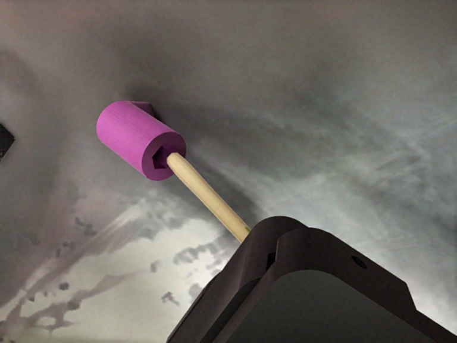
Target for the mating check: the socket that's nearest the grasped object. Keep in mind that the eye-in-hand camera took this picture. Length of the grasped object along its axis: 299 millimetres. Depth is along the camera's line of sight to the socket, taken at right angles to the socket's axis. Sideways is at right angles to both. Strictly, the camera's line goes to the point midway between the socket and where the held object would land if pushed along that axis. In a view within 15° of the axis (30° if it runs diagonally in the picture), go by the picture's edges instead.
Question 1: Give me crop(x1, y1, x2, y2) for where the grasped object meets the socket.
crop(120, 120, 220, 220)
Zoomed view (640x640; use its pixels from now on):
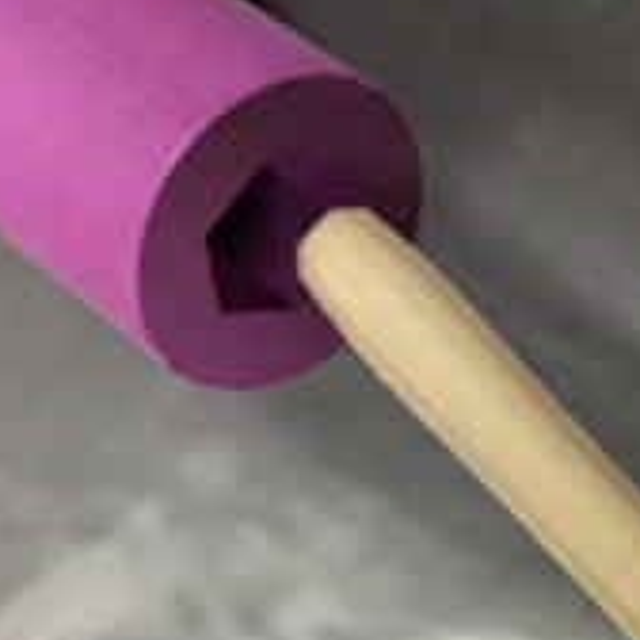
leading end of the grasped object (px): (321, 230)
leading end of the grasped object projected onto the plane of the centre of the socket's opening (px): (307, 220)
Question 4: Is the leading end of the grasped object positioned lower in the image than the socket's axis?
no
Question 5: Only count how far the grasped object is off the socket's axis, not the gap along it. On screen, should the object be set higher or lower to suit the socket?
lower
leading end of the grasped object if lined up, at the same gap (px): (297, 244)
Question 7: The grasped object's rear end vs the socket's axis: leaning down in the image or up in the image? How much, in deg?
9.4 deg down
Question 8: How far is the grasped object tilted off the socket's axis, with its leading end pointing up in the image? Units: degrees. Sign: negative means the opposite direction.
+9.4
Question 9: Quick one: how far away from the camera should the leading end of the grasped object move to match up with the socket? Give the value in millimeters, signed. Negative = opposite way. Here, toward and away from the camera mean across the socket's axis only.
-1
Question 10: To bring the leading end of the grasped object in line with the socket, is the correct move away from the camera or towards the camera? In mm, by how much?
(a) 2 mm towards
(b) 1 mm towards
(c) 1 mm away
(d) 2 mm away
b
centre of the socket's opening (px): (283, 234)
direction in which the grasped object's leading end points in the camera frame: [-0.62, -0.61, 0.50]
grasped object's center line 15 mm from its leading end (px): (460, 378)
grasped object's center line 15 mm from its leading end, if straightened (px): (464, 331)
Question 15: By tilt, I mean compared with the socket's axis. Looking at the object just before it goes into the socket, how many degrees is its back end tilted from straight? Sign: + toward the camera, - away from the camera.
-10.0°
